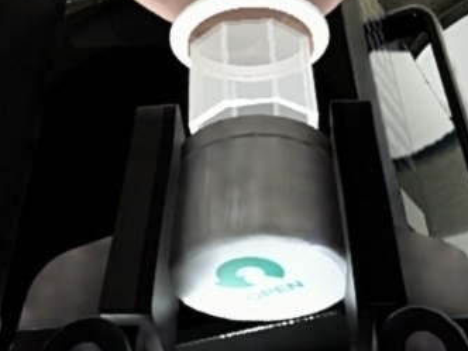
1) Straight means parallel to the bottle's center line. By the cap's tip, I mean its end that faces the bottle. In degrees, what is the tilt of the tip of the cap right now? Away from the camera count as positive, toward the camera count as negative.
+9.5°
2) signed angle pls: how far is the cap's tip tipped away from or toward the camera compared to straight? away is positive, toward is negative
+9.5°
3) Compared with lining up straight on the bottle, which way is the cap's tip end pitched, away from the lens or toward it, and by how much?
Away from the lens, 9.5°
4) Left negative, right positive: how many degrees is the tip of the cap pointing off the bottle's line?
3.5°
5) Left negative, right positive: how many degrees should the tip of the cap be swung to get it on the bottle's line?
-3.5°
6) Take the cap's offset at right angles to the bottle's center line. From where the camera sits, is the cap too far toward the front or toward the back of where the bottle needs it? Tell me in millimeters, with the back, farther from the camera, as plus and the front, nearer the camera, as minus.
+3.8 mm
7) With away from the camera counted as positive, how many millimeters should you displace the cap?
-3.8 mm
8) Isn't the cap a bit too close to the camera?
No
